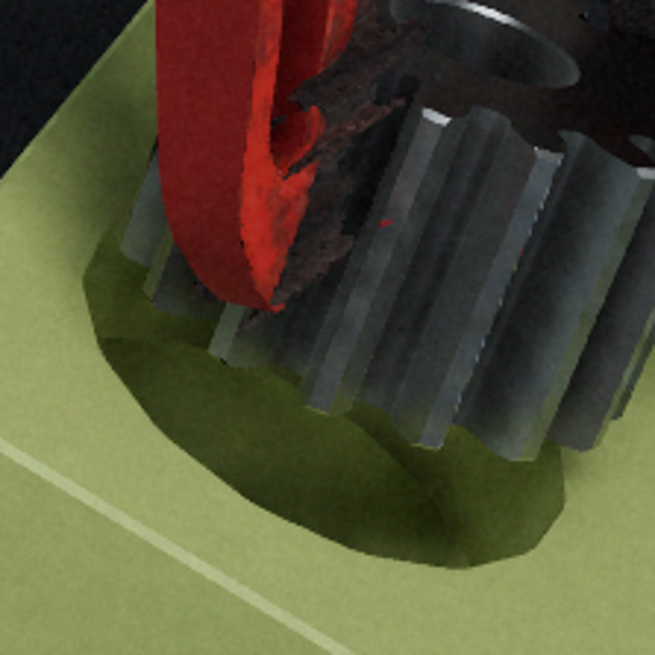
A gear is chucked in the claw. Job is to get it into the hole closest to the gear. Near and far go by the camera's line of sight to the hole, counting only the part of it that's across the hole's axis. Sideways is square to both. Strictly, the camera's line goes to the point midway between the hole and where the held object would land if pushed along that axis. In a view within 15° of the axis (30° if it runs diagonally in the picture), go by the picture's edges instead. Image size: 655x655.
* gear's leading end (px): [370, 322]
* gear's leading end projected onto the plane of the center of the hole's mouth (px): [332, 383]
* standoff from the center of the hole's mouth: 6.6 mm
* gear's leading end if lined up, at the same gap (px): [365, 317]
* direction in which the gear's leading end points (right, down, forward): [-0.32, 0.85, 0.41]

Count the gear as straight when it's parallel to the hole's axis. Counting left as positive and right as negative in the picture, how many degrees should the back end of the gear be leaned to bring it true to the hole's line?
-9°

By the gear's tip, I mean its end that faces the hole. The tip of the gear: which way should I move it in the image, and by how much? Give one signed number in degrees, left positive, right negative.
9°
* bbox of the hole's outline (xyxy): [87, 202, 565, 566]
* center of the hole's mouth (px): [328, 378]

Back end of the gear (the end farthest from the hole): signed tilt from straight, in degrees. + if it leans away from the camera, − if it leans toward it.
8°

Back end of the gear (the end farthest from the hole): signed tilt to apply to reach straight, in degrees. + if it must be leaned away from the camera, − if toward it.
-8°
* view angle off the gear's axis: 68 deg
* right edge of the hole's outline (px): [559, 519]
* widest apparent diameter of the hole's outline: 536 px
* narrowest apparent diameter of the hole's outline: 274 px

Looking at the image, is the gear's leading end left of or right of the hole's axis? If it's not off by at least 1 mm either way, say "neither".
neither
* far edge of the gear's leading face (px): [424, 243]
